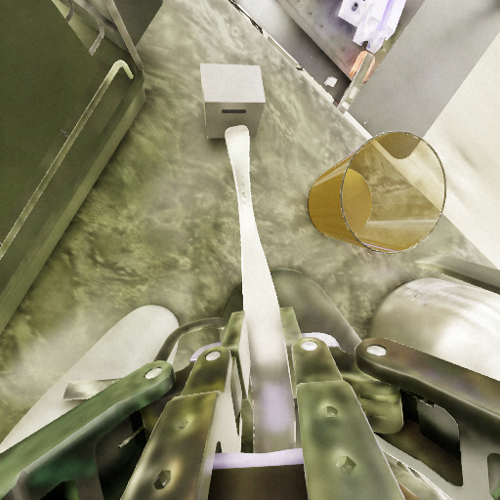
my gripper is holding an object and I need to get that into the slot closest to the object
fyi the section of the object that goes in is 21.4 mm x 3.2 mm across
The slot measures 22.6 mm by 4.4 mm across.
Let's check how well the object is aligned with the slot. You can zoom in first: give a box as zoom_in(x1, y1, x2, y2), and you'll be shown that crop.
zoom_in(180, 80, 320, 220)
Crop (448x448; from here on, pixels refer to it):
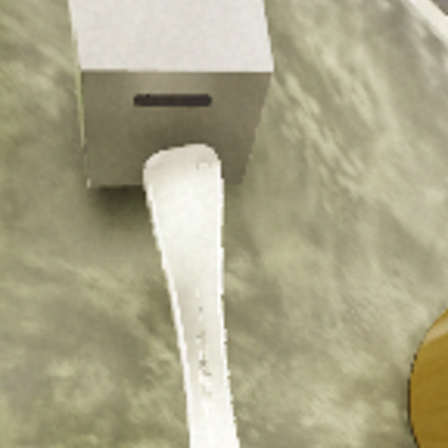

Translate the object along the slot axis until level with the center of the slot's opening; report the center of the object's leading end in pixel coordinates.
(173, 108)

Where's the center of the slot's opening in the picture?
(173, 100)

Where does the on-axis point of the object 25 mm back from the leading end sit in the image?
(186, 206)

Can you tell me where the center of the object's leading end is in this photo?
(179, 150)

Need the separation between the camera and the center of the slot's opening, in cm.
23.0 cm

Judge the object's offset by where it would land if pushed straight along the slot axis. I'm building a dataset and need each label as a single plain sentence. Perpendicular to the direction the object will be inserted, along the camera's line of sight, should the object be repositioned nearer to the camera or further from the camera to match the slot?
It should be repositioned nearer to the camera.

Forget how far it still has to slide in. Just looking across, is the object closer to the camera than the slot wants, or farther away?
farther away

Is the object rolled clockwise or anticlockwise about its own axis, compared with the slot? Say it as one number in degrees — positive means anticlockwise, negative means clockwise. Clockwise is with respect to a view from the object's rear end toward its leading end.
14

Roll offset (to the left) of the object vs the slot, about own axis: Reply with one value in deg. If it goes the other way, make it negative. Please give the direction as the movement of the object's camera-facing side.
14

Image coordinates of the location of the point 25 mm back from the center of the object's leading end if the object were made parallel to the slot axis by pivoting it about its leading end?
(190, 231)

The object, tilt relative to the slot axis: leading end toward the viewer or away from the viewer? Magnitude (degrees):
20° away

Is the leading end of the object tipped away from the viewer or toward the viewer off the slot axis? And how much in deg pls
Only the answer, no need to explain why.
20° away
